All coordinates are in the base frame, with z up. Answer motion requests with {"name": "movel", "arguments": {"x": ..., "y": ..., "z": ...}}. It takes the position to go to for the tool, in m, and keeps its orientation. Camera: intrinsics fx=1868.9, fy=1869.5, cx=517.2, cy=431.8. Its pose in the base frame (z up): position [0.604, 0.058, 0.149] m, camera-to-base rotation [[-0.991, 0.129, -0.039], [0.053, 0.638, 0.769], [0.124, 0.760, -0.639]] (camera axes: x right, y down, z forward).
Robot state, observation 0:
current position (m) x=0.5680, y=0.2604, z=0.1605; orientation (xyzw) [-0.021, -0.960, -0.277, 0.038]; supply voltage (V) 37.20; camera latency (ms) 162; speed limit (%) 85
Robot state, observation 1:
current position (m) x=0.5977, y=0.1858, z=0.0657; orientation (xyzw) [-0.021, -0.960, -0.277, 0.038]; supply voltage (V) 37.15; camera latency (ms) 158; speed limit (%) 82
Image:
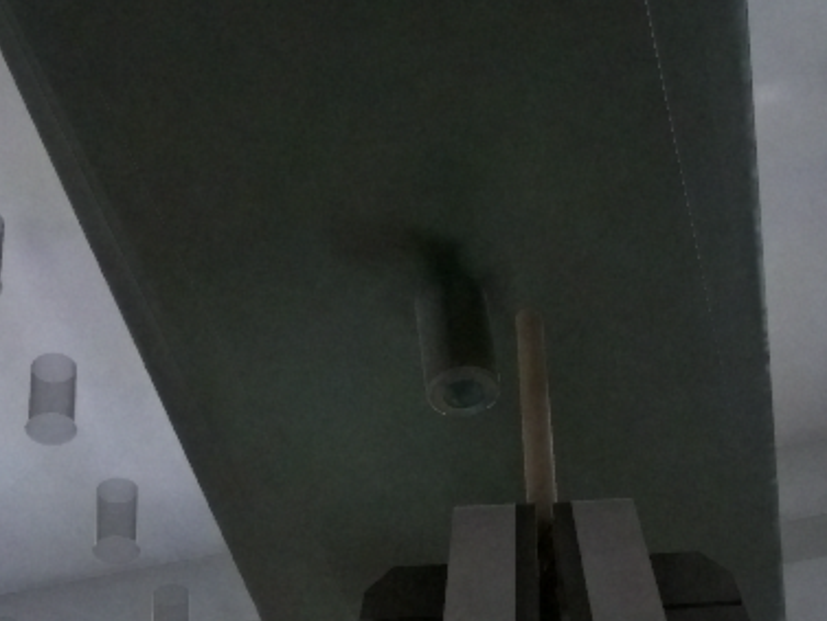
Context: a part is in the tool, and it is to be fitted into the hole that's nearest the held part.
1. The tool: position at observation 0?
x=0.5680, y=0.2604, z=0.1605
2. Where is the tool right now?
x=0.5977, y=0.1858, z=0.0657
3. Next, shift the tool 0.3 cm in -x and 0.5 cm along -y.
{"name": "movel", "arguments": {"x": 0.5947, "y": 0.1808, "z": 0.0657}}
